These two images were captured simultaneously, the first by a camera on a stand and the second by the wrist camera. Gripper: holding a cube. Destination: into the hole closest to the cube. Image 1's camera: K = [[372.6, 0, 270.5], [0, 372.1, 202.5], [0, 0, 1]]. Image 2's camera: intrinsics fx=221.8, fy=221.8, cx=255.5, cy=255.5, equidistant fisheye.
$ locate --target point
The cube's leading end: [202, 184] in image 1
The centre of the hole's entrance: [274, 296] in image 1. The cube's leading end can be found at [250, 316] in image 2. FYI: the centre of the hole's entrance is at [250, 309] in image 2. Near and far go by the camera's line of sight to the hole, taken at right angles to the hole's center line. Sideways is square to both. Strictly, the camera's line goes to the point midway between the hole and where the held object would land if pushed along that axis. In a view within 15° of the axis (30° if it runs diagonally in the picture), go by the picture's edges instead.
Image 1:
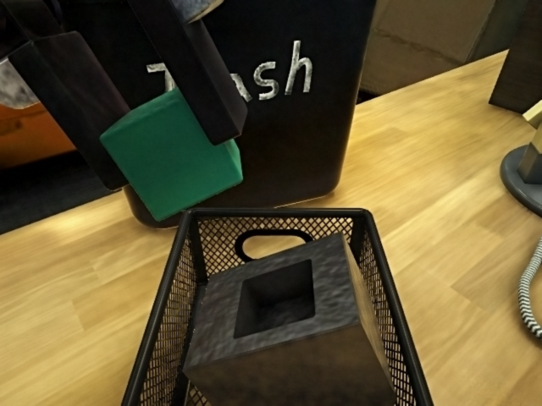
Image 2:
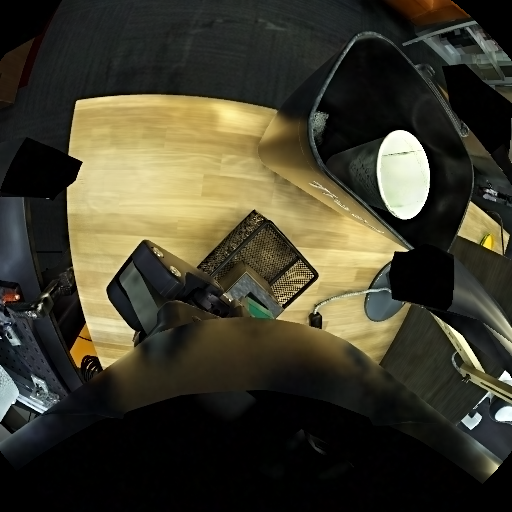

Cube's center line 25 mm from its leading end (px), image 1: [154, 104]
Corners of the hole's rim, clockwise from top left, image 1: [242, 280], [311, 258], [315, 316], [232, 339]
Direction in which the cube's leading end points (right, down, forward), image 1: [0.42, 0.80, 0.44]
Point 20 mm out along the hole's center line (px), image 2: [250, 314]
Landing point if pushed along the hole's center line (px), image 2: [250, 305]
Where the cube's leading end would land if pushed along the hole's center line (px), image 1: [268, 292]

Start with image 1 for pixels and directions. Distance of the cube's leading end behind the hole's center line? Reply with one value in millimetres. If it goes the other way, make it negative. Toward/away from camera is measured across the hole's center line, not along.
4

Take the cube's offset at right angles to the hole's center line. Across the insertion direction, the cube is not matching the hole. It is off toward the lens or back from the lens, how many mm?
Back from the lens, 4 mm.

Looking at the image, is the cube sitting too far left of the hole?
Yes

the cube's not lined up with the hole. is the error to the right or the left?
to the left

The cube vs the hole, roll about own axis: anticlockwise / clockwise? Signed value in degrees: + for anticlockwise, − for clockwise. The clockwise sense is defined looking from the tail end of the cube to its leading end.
10

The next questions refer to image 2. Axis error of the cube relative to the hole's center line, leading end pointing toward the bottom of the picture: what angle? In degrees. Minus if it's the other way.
0

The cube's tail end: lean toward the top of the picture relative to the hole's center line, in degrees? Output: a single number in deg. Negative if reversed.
0
